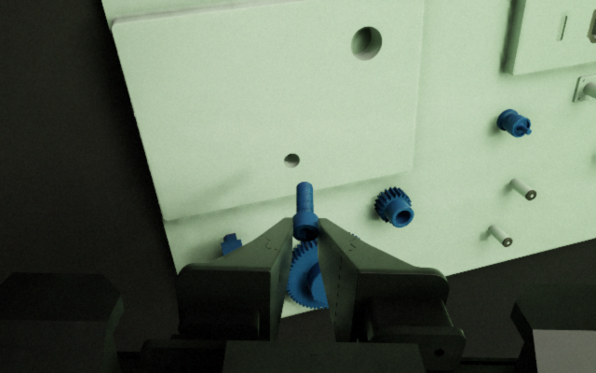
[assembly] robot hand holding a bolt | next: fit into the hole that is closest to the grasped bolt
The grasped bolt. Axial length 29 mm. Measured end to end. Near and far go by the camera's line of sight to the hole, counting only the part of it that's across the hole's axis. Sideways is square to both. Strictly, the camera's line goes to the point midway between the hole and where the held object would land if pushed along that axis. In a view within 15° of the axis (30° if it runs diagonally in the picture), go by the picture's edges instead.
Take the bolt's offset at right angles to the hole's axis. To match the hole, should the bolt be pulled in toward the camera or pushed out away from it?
Pushed out
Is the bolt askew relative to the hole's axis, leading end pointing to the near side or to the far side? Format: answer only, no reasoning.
near side
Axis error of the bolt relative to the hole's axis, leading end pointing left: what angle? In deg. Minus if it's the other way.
-19.3
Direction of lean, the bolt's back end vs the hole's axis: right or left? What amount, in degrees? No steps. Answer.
19.3° left
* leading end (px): (304, 187)
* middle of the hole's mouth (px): (291, 161)
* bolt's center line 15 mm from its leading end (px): (305, 210)
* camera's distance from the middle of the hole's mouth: 25.5 cm
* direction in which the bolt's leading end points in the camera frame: [-0.01, -0.72, 0.69]
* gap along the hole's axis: 33.5 mm
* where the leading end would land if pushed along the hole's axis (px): (288, 157)
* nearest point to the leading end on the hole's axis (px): (308, 191)
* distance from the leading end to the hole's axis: 3.3 mm
